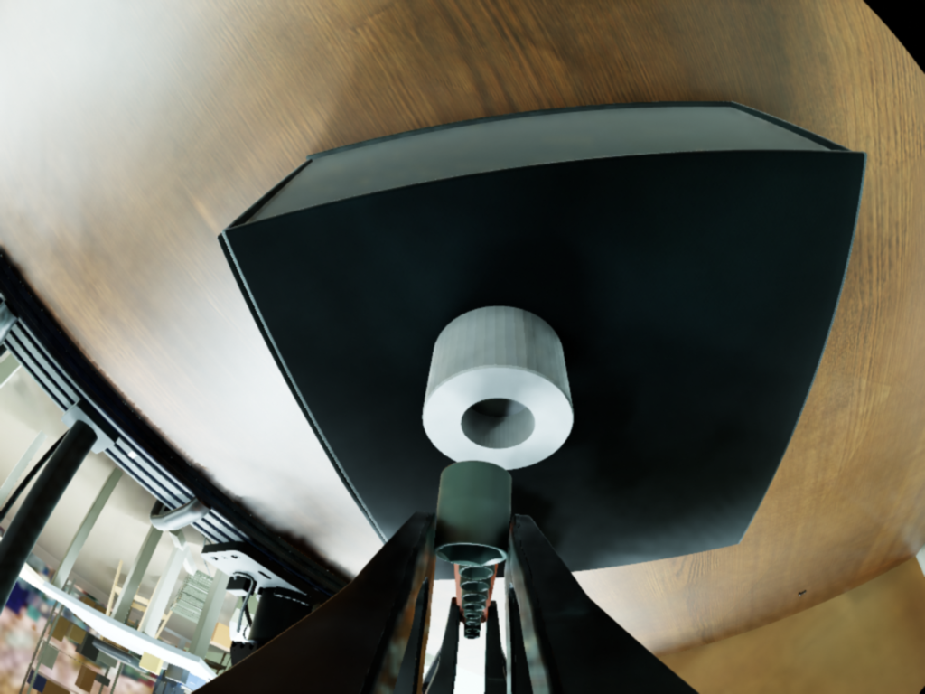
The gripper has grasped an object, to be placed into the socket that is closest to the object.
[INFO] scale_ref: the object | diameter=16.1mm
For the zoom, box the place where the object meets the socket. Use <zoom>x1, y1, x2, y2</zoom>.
<zoom>320, 370, 560, 610</zoom>
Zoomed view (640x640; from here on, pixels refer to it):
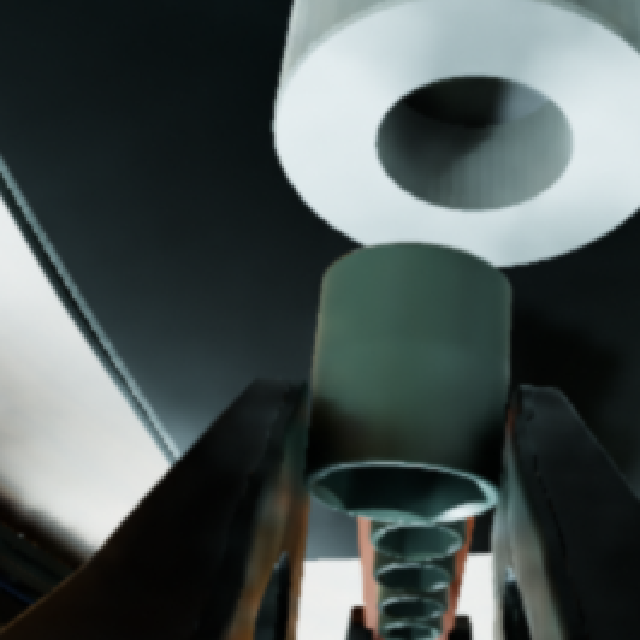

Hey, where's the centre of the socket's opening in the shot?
(474, 147)

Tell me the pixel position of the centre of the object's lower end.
(417, 284)

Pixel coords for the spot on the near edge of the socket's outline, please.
(478, 75)

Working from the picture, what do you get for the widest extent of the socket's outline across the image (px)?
198 px

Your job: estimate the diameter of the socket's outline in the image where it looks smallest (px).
135 px

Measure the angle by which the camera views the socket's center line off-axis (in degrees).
47°

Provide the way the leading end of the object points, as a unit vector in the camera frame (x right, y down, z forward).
[0.08, -0.72, 0.69]

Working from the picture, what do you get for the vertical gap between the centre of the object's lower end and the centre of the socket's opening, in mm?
14.4 mm

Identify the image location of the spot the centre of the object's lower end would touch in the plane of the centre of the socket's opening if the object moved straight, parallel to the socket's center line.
(423, 161)

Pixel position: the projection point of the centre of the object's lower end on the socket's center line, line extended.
(473, 271)

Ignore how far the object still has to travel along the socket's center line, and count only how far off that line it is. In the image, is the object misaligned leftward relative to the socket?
Yes

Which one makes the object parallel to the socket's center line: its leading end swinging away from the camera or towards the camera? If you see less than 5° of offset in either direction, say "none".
Away

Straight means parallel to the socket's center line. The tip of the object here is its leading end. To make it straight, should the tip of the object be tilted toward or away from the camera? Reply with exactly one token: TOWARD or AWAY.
AWAY

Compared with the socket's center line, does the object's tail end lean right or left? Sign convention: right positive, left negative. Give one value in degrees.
-1

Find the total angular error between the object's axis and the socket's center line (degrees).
9°
